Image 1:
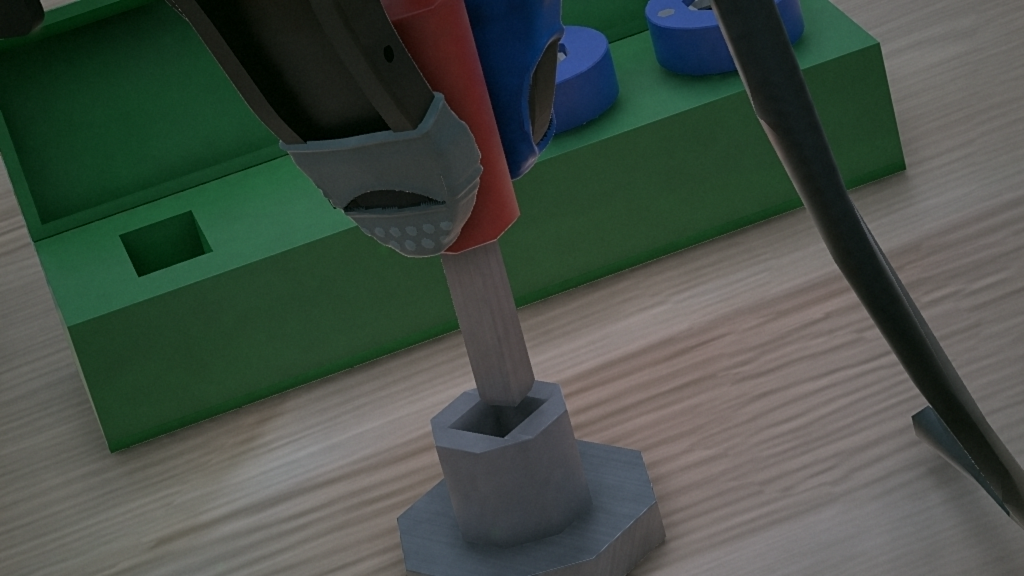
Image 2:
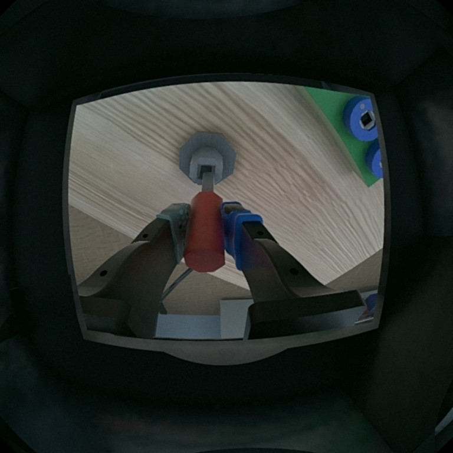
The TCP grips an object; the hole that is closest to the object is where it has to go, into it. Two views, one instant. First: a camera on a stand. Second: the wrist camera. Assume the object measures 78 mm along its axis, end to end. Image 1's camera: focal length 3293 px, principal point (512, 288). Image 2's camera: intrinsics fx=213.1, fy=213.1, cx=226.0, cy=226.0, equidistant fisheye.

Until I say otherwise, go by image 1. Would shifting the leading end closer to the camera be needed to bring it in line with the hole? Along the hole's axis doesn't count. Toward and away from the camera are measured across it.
Yes

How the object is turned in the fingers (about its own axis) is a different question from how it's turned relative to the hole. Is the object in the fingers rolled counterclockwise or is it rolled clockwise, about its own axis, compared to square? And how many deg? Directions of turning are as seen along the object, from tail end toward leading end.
Counterclockwise, 1 degree

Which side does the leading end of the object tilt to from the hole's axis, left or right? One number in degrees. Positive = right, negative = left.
0

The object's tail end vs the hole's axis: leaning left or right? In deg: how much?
0 degrees

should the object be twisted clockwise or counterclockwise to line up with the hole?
clockwise

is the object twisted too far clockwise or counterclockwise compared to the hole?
counterclockwise
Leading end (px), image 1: (510, 397)
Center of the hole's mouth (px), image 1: (497, 413)
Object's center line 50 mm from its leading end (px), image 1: (441, 146)
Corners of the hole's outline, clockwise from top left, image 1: (451, 426), (492, 392), (544, 401), (503, 436)
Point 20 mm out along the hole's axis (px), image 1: (470, 315)
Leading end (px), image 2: (209, 175)
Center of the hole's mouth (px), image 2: (205, 172)
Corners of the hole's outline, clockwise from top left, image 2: (198, 164), (214, 165), (213, 180), (197, 178)
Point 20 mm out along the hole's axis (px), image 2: (204, 186)
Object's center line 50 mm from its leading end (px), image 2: (206, 221)
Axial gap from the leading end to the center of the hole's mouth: 2 mm
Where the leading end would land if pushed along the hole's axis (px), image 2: (209, 174)
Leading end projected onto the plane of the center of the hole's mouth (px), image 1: (512, 407)

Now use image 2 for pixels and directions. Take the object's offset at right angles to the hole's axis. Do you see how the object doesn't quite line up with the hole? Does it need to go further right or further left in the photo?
It needs to go further left.

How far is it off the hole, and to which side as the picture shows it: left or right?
3 mm to the right

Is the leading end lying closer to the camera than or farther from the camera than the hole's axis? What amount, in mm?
Farther, 1 mm

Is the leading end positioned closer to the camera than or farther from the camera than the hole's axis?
Farther
